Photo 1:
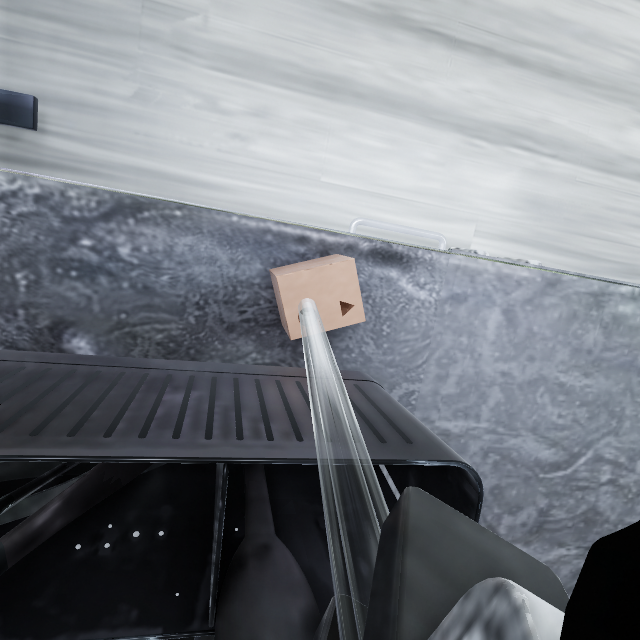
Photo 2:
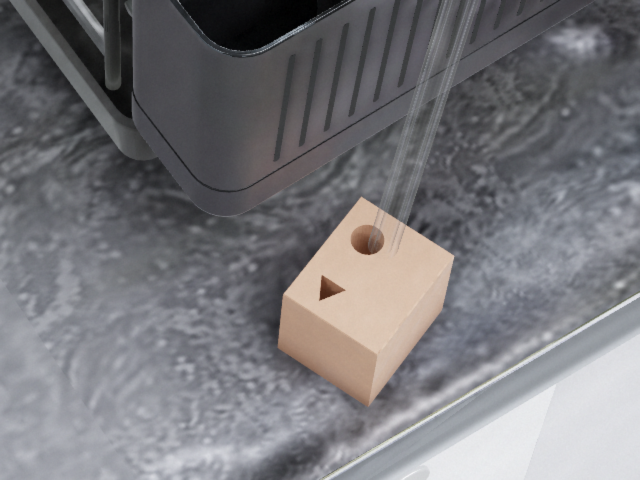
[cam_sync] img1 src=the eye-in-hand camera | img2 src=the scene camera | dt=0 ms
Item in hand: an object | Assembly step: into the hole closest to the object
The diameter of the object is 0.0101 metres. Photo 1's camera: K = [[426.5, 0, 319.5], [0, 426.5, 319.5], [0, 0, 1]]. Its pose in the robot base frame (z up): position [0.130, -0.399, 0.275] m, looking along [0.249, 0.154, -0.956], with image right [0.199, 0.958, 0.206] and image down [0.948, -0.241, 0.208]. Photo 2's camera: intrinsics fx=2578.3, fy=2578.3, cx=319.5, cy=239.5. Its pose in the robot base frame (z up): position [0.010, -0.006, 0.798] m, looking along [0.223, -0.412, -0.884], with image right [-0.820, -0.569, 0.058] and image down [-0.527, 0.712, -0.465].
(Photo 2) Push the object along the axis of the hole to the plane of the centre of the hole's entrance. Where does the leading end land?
(382, 250)
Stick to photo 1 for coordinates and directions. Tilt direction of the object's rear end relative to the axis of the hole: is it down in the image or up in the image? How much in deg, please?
down, 0.3°
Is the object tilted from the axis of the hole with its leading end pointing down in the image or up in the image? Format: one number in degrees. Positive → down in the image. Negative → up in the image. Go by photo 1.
-0.3
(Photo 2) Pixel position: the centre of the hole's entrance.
(367, 239)
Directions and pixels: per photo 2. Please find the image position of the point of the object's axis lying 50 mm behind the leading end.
(410, 160)
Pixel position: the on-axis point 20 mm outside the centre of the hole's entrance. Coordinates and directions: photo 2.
(372, 211)
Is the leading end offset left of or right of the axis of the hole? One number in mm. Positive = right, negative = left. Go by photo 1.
-0.9
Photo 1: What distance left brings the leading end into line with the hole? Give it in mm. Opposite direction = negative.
-0.9
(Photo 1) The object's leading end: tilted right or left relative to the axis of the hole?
right
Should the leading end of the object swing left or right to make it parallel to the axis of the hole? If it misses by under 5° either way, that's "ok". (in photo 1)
left
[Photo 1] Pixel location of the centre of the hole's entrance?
(307, 317)
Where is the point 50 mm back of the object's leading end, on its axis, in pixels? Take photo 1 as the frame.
(312, 328)
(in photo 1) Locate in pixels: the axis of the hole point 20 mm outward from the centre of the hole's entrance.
(314, 324)
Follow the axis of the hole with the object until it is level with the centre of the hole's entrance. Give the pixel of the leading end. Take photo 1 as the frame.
(306, 306)
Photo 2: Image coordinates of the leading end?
(383, 246)
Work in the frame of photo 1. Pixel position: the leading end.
(307, 307)
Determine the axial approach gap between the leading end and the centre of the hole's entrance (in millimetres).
2.9 mm
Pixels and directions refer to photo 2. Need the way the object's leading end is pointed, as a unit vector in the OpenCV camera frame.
[-0.15, 0.54, 0.83]
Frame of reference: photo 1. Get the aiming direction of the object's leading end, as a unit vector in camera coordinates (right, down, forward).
[-0.07, -0.22, 0.97]
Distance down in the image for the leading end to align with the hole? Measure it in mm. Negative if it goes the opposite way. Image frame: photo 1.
6.2
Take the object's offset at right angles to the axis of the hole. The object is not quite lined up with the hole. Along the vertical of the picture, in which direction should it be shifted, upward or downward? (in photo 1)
Downward
